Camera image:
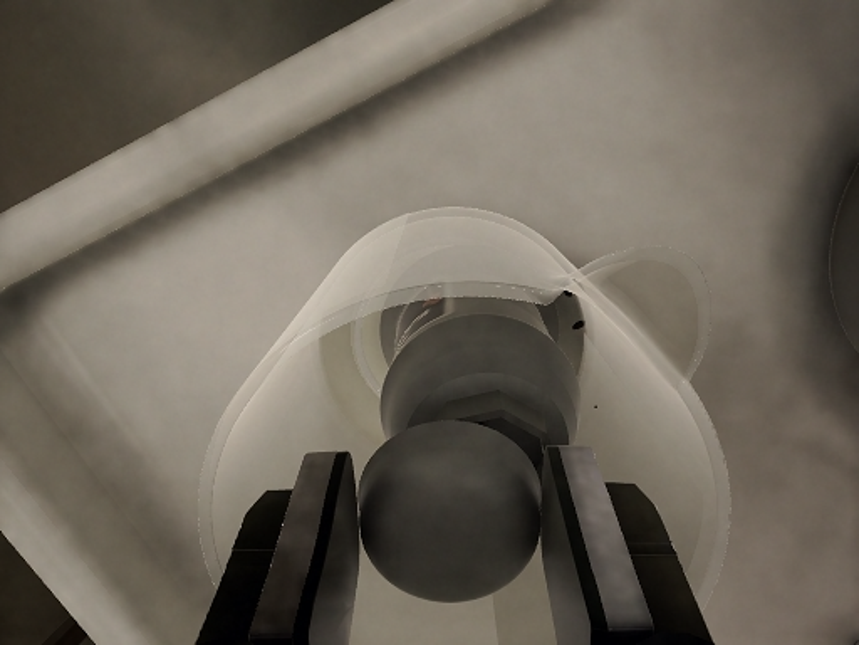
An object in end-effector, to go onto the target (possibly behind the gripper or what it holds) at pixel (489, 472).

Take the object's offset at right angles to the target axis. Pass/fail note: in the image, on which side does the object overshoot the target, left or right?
Left
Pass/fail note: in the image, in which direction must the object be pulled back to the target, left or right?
Right
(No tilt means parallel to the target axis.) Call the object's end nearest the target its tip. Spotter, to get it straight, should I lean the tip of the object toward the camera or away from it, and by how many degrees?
Away from the camera, 2.7°
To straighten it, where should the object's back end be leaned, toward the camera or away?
It should be leaned toward the camera.
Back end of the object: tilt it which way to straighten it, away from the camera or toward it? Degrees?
Toward the camera, 2.7°
